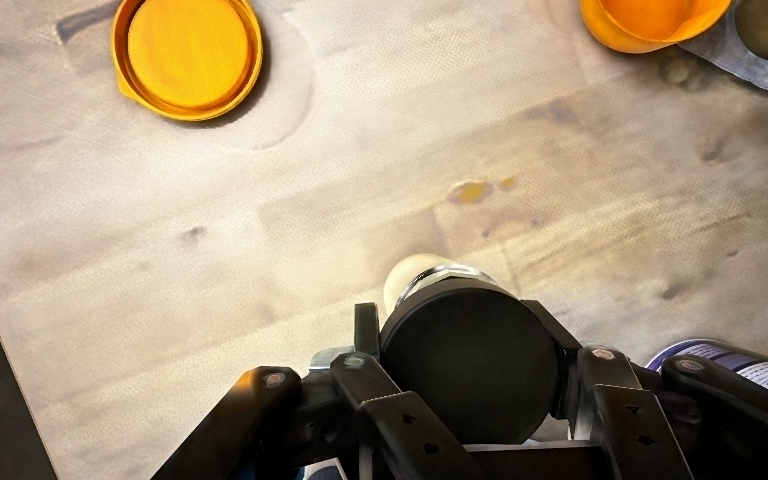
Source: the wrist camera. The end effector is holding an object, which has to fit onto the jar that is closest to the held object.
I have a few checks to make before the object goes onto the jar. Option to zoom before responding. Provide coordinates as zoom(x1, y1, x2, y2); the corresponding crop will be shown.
zoom(330, 150, 620, 440)
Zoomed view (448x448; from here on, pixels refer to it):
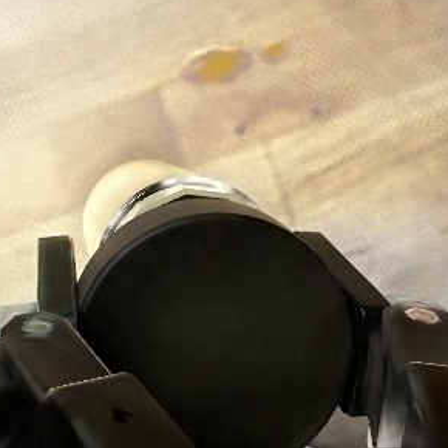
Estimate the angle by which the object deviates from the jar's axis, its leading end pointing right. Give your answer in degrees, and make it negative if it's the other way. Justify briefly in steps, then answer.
Leading end at [199, 326]
10 mm back along its center line: [211, 347]
If it were straight, that would be at [210, 343]
The difference has a component of 1.1 px right
At about 5.61 px/mm, that's 1.1 / 5.61 = 0.2 mm
Its tail end leans asin(0.2 / 10) = 1° that way, so its leading end points left
Answer: -1
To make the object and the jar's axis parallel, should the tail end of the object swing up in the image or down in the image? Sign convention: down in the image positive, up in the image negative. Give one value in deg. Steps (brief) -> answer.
Leading end at [199, 326]
10 mm back along its center line: [211, 347]
If it were straight, that would be at [210, 343]
The difference has a component of 5.0 px down in the image
At about 5.58 px/mm, that's 5.0 / 5.58 = 0.9 mm
Its tail end leans asin(0.9 / 10) = 5° that way, so its leading end points up in the image
Answer: -5
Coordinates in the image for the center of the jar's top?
[197, 279]
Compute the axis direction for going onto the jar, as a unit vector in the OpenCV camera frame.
[-0.04, -0.04, 1.00]
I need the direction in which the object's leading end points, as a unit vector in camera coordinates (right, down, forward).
[-0.05, -0.13, 0.99]
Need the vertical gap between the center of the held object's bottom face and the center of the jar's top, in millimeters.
37.5 mm
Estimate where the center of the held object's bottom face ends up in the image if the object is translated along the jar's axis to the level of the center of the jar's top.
[170, 281]
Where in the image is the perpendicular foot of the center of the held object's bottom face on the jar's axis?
[234, 323]
